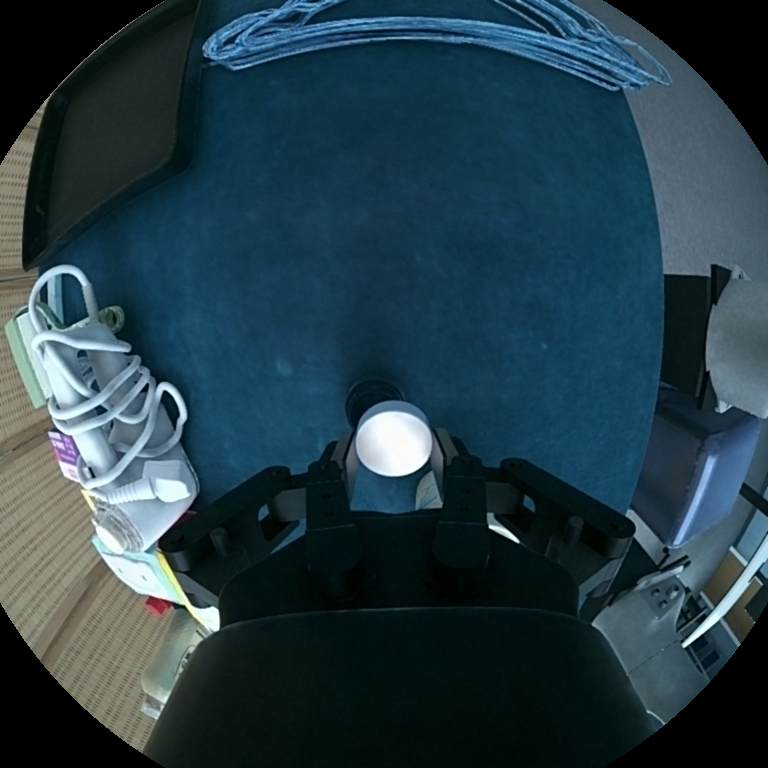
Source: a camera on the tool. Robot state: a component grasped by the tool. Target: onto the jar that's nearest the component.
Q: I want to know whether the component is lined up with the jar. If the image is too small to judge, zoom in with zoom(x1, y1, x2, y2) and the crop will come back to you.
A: zoom(320, 350, 500, 530)
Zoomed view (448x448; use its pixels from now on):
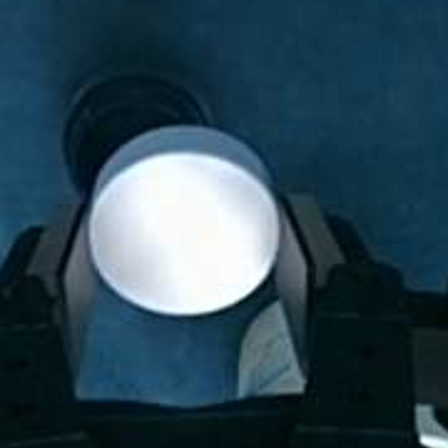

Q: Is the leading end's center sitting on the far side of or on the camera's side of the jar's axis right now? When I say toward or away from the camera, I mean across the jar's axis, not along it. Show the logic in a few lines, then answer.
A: Leading end at (183, 209), jar at (135, 163)
Gap along the axis ≈ 33.7 mm
Pushed straight on, it lands at (182, 152)
Its miss has a component of 14.3 px towards the camera
Scale that way ≈ 3.56 px/mm
Offset = 14.3 / 3.56 = 4.0 mm
=> Camera's side

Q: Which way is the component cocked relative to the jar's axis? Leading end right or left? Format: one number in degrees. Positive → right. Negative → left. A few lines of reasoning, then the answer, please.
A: Leading end at (183, 209)
10 mm back along its center line: (184, 233)
If it were straight, that would be at (184, 230)
The difference has a component of 0.4 px right
At about 4.86 px/mm, that's 0.4 / 4.86 = 0.1 mm
Its rear end leans asin(0.1 / 10) = 1° that way, so its leading end points left
=> -1

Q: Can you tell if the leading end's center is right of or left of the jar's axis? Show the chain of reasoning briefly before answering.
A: Leading end at (183, 209), jar at (135, 163)
Gap along the axis ≈ 33.7 mm
Pushed straight on, it lands at (182, 152)
Its miss has a component of 46.5 px right
Scale that way ≈ 3.85 px/mm
Offset = 46.5 / 3.85 = 12.1 mm
=> Right
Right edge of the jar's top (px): (205, 167)
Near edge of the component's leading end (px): (190, 125)
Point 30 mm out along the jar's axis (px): (128, 215)
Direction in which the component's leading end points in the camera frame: [0.01, -0.35, 0.94]
